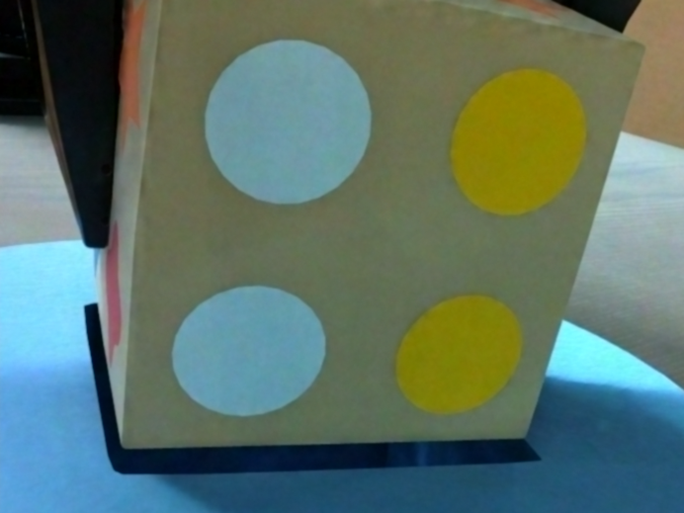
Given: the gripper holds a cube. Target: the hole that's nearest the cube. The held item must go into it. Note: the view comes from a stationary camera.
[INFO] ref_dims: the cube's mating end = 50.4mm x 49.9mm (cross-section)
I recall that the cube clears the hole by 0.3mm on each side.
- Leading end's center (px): (295, 350)
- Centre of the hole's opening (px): (297, 376)
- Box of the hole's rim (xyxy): [81, 301, 548, 476]
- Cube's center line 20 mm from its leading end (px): (316, 210)
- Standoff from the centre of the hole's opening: 2.3 mm
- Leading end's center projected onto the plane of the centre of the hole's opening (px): (293, 366)
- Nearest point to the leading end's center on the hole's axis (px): (299, 360)
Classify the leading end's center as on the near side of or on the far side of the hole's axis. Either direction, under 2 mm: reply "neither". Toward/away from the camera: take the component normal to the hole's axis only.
Far side
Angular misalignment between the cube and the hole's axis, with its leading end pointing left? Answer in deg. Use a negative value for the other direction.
1
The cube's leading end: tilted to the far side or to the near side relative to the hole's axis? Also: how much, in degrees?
6 deg to the far side
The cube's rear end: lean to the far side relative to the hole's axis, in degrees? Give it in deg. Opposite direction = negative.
-6
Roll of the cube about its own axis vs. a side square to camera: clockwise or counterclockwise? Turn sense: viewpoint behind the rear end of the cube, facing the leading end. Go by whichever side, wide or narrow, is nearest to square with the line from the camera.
Counterclockwise
